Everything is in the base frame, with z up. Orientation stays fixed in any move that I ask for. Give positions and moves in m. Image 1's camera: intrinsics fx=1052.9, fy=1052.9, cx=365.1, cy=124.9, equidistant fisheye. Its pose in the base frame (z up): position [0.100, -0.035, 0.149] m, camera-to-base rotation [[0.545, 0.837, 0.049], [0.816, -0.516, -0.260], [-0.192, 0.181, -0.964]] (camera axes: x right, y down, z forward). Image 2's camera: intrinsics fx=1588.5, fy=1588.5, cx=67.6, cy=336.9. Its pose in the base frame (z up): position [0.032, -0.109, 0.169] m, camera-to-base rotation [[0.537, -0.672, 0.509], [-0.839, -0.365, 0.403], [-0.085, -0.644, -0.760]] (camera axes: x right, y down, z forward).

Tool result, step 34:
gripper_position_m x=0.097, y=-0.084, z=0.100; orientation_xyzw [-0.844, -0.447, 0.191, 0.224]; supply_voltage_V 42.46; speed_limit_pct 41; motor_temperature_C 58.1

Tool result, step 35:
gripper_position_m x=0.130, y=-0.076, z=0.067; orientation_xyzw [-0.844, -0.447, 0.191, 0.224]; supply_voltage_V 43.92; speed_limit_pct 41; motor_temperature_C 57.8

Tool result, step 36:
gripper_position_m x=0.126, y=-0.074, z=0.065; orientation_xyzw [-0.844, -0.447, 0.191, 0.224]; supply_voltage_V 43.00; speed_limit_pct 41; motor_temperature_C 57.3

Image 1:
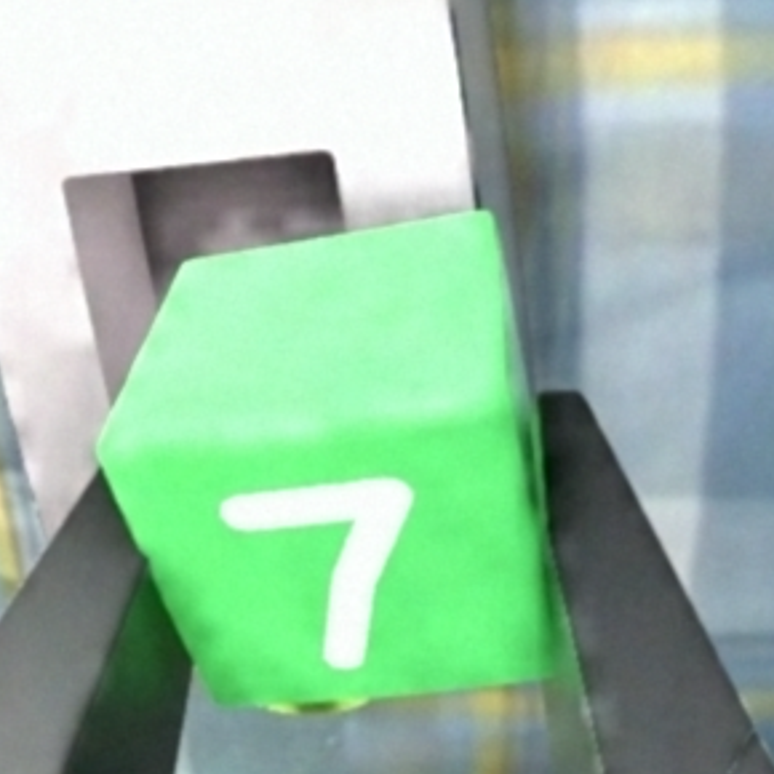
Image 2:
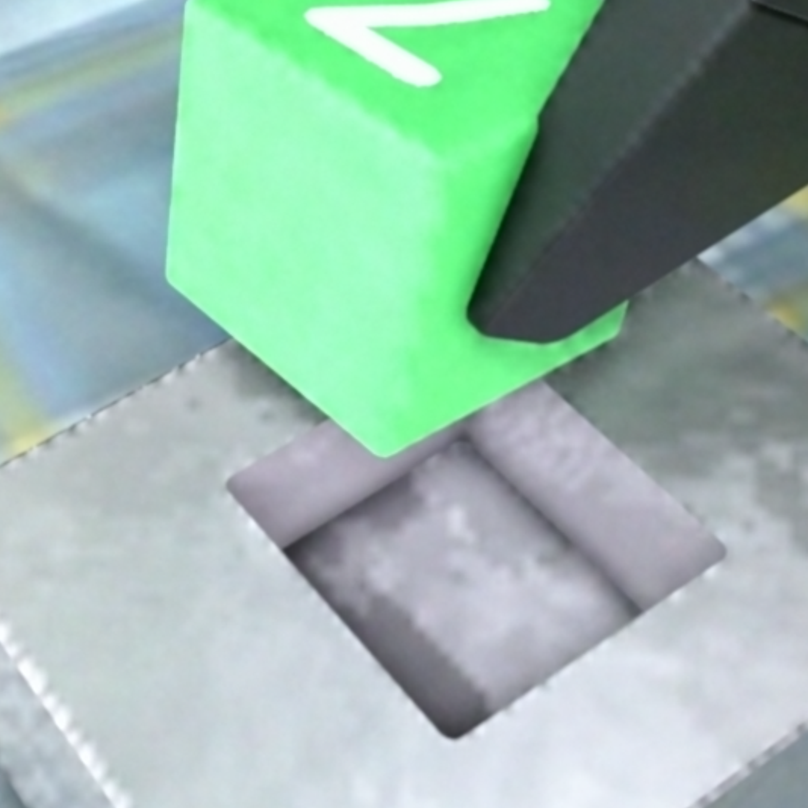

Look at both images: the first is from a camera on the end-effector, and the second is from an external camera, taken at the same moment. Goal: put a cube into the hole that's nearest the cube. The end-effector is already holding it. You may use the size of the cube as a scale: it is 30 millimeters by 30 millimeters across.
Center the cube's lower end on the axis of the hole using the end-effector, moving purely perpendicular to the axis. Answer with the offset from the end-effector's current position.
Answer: x=-0.012, y=-0.014, z=0.000

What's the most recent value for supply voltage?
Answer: 43.00 V
